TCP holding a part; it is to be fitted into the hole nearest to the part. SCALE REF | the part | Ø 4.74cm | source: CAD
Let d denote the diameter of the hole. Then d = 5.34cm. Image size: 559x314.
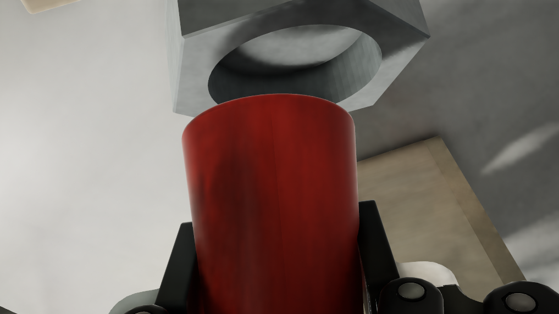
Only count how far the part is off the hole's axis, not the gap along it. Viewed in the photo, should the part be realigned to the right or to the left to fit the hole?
Right
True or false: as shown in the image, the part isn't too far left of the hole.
False
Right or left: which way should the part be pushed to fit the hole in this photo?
It should be pushed to the right.
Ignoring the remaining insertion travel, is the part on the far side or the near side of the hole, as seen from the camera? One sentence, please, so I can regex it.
It is on the near side.
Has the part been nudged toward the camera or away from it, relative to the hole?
Toward it
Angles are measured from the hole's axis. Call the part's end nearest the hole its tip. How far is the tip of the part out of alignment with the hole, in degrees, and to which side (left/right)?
4 degrees, right
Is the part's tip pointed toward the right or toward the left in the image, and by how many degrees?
Toward the right, 4°
